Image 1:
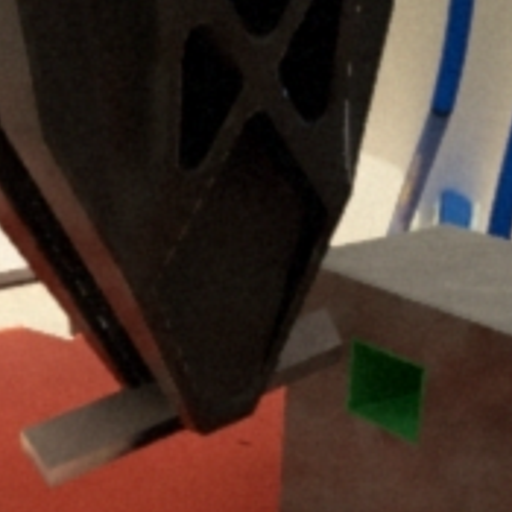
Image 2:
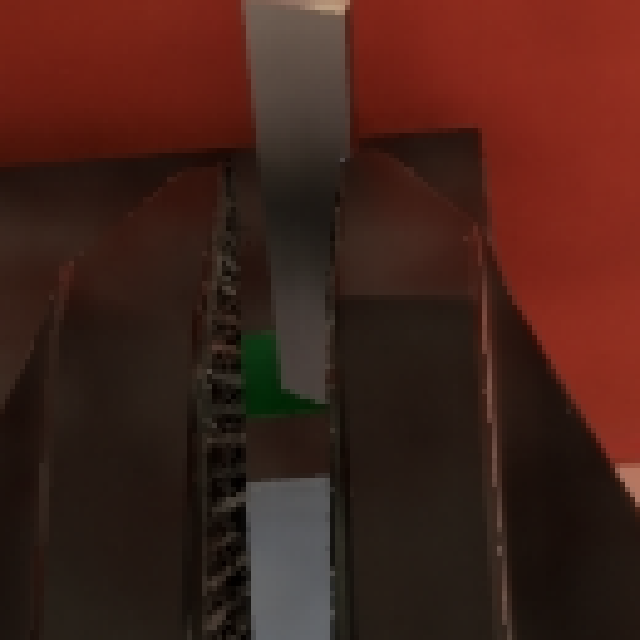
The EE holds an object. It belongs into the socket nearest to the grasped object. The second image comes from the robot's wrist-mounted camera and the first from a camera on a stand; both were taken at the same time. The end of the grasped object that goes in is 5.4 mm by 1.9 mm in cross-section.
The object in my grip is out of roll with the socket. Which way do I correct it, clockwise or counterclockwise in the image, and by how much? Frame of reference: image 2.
Counterclockwise, by 16°.
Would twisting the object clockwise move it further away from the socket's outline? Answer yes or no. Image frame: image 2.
Yes
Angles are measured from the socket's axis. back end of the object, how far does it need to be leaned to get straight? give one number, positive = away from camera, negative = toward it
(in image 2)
-9°
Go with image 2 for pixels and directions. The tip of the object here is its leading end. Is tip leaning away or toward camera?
toward
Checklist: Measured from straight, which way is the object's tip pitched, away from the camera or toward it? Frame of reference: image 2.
The tip is pitched 9° toward the camera.
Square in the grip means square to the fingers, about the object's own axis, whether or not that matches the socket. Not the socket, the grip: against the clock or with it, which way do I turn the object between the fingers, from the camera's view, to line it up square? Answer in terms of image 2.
against
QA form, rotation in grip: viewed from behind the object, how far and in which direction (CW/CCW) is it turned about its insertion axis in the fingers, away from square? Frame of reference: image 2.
15° CW
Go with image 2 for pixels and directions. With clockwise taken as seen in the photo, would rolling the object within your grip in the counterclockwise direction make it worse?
No
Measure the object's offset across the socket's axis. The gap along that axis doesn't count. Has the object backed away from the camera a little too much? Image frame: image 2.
No
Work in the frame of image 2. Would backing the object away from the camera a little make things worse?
No
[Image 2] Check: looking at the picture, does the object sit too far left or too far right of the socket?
Too far right
